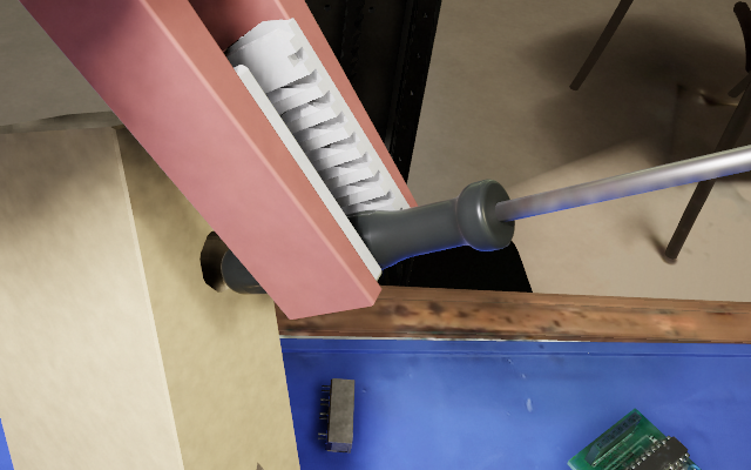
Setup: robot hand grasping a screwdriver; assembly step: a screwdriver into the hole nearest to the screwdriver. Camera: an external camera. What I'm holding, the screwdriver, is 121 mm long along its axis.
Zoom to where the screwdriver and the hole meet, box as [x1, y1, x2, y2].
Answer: [140, 180, 320, 360]
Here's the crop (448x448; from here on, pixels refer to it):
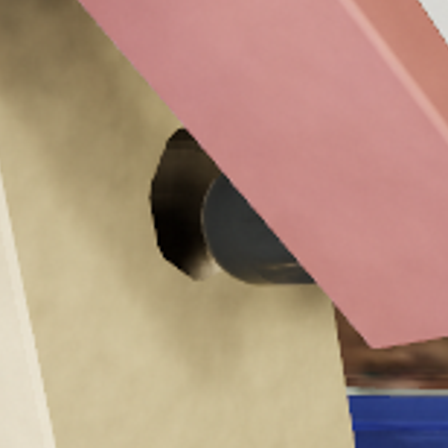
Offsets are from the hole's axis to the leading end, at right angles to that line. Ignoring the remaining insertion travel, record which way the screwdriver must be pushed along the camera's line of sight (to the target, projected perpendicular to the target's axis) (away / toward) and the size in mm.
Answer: Toward, 1.5 mm
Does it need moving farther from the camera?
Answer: No.
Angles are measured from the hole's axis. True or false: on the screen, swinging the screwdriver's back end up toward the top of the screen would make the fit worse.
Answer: True
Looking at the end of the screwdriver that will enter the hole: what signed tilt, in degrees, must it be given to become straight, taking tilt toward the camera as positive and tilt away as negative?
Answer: 8°
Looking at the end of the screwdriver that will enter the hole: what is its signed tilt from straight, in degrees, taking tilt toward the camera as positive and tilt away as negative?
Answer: -8°
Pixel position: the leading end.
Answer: [236, 227]
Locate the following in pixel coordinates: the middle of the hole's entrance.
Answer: [205, 198]
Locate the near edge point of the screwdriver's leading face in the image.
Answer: [191, 226]
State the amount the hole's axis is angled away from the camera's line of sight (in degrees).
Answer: 49 degrees
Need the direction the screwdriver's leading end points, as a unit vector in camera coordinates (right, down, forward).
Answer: [-0.79, 0.18, 0.59]
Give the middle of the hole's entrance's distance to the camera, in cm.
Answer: 15.2 cm
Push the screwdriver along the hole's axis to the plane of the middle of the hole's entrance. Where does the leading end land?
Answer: [216, 225]
